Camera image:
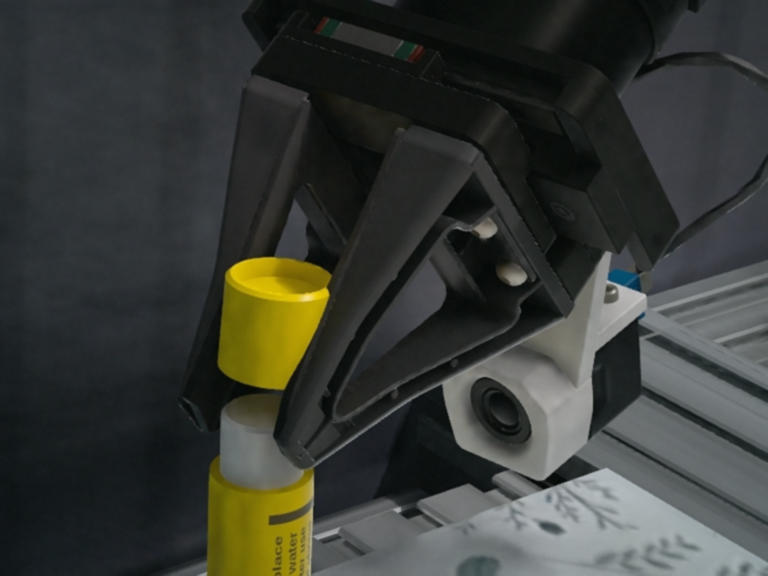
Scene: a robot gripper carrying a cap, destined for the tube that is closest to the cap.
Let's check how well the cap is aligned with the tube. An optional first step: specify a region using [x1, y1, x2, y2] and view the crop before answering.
[170, 200, 400, 430]
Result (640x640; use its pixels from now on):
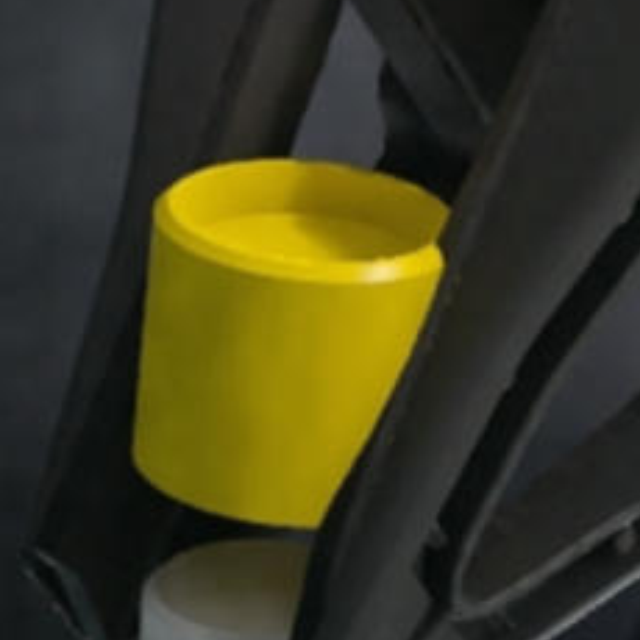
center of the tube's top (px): (260,586)
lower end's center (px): (287,464)
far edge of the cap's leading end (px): (288,404)
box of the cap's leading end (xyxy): [132, 403, 441, 527]
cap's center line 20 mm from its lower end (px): (309,239)
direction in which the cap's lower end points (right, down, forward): [-0.10, 0.93, 0.36]
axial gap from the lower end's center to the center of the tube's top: 10 mm
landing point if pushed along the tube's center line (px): (284,574)
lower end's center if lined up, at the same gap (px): (263,475)
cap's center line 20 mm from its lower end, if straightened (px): (294,243)

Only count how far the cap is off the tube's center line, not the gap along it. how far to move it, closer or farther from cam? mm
closer, 2 mm

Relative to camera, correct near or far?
Near

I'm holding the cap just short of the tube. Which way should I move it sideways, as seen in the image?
Left.

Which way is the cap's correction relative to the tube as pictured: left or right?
Left

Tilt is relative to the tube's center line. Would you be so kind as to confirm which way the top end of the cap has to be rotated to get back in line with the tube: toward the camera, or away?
Toward

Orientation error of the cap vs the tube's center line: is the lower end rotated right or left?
left
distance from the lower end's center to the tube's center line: 3 mm
